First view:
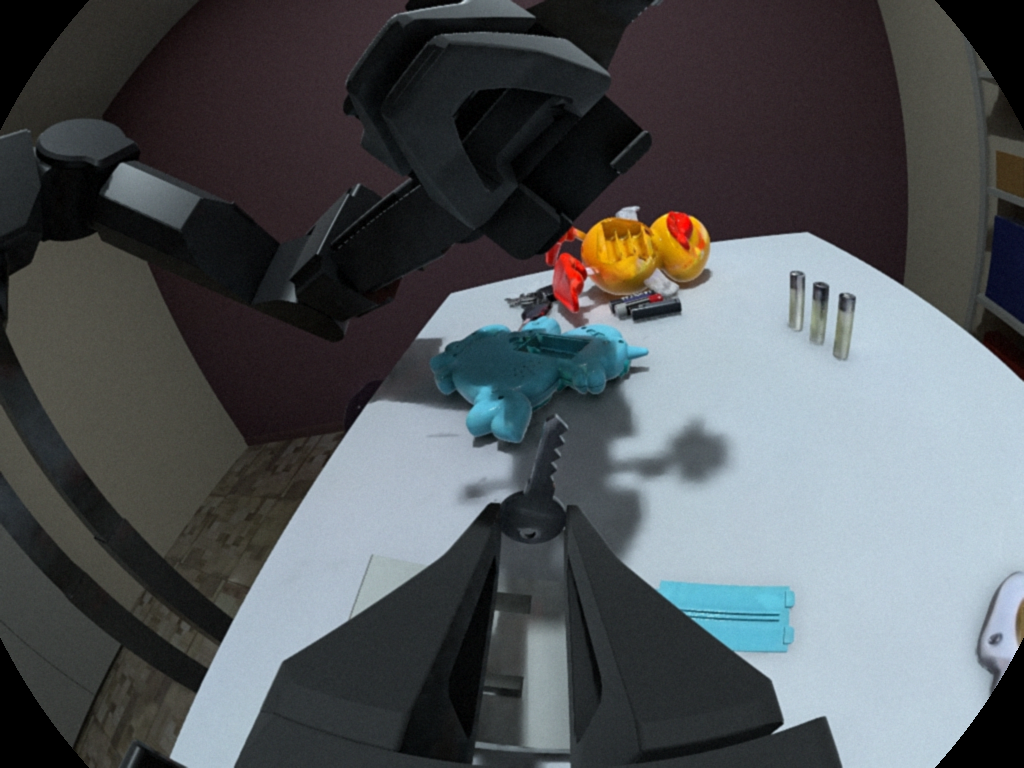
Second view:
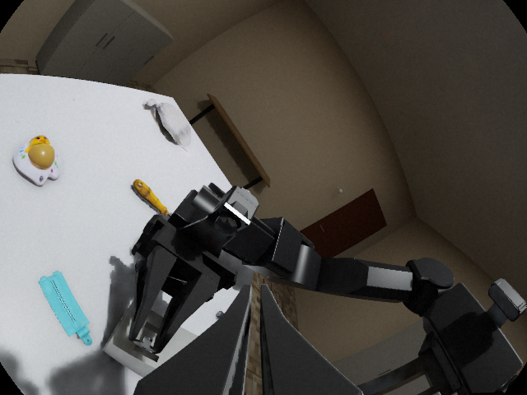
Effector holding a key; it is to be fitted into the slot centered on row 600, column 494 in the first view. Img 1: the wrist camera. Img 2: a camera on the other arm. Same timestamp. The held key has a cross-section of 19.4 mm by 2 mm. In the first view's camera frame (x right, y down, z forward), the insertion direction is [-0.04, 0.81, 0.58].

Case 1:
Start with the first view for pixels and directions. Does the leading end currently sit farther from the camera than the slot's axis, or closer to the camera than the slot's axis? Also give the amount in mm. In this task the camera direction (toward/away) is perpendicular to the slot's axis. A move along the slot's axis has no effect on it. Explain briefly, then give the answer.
The first view: leading end at [525, 541], slot at [494, 600]
The second view: leading end at [144, 347], slot at [146, 353]
Let g be the gap along the axis, d the offset away from the first view's camera, and s the offset to the right in the first view
s ≈ 8.0 mm
In the first view it looks 18.0 mm out along the axis: 0.39 g + 0.92 d - 0.07 s = 18.0
In the second view it looks 2.3 mm out along the axis: 0.4 g - 0.85 d - 0.33 s = 2.3
Solving: g = 29.1 mm, d = 7.9 mm
Answer: 7.9 mm farther

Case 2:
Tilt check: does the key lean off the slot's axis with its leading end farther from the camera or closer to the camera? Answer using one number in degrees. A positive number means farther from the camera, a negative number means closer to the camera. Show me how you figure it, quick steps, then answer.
Leading end at [525, 541]
30 mm back along its center line: [546, 458]
If it were straight, that would be at [534, 475]
The difference has a component of 21.3 px farther from the camera
At about 2.98 px/mm, that's 21.3 / 2.98 = 7.1 mm
Its back end leans asin(7.1 / 30) = 14° that way, so its leading end points closer to the camera
Answer: -14

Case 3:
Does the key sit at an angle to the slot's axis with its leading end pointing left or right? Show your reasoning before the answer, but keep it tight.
Leading end at [525, 541]
30 mm back along its center line: [546, 458]
If it were straight, that would be at [534, 475]
The difference has a component of 12.8 px right
At about 4.06 px/mm, that's 12.8 / 4.06 = 3.2 mm
Its back end leans asin(3.2 / 30) = 6° that way, so its leading end points left
Answer: left

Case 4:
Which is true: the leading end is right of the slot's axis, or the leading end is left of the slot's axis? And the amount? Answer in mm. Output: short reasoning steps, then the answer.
Leading end at [525, 541], slot at [494, 600]
Gap along the axis ≈ 29.1 mm
Pushed straight in, it lands at [519, 582]
Its miss has a component of 23.2 px right
Scale that way ≈ 2.89 px/mm
Offset = 23.2 / 2.89 = 8.0 mm
Answer: 8.0 mm right

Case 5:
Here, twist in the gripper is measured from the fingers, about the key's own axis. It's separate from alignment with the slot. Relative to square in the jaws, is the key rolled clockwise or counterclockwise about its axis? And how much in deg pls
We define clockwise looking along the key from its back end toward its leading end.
1 deg counterclockwise
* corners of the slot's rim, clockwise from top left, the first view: [461, 586], [531, 595], [530, 614], [457, 605]
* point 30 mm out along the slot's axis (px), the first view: [495, 560]
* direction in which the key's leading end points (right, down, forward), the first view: [-0.16, 0.91, 0.37]
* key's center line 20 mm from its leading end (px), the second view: [146, 344]
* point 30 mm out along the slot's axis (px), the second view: [155, 344]
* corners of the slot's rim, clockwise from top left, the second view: [136, 343], [159, 356], [157, 362], [133, 349]
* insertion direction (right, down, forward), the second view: [-0.62, 0.74, 0.25]
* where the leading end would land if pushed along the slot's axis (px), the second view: [136, 356]
